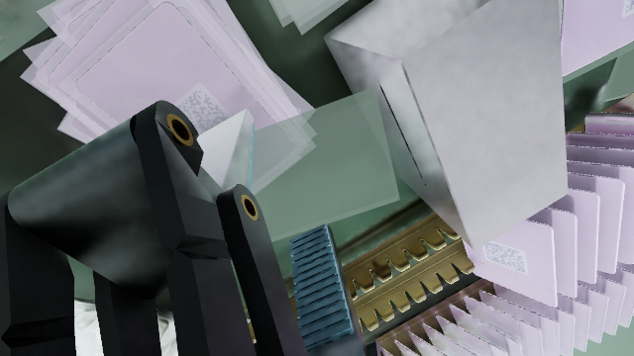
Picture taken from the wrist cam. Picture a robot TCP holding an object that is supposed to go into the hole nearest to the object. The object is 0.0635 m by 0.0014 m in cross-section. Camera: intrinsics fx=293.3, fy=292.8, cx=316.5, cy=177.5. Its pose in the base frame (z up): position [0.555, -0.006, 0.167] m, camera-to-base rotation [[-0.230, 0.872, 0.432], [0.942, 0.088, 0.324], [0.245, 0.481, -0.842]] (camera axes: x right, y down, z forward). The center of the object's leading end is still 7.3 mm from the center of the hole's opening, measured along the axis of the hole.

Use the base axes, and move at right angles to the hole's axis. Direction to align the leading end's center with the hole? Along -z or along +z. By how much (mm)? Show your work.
Move down in the image ≈ 0.6 mm, along [0.57, 0.57, 0.59]
Move farther from the camera ≈ -5.4 mm, along [0.41, 0.41, -0.81]
z: 0.6 × 0.59 + -5.4 × -0.81 = 4.7 mm
So: 4.7 mm +z
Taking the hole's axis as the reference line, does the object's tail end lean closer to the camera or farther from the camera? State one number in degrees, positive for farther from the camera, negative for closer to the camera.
0
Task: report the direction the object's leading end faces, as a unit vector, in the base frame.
[-0.54, 0.83, 0.15]
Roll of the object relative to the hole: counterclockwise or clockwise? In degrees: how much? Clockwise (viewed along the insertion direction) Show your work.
Across its leading end, its midline runs from [374, 86] to [400, 199]
Matched to the hole, that would run from [375, 86] to [399, 199]
So it's rolled about 1° counterclockwise
So: 1° counterclockwise
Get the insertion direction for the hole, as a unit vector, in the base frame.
[-0.71, 0.71, 0.00]
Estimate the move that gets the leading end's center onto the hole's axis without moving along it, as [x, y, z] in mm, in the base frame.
[-1.9, -1.9, 4.7]
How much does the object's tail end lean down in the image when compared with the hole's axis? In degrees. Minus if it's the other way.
-15
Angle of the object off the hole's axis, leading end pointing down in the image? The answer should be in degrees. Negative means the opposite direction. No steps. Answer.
15
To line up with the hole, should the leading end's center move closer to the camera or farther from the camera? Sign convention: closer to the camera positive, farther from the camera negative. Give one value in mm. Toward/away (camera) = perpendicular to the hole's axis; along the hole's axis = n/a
5.4
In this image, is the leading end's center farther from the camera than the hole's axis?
Yes
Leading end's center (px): [389, 150]
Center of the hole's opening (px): [405, 141]
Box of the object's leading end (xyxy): [374, 86, 400, 199]
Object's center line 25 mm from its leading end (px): [338, 167]
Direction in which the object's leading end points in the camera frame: [0.94, -0.33, -0.09]
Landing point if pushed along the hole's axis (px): [402, 141]
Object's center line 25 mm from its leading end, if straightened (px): [344, 179]
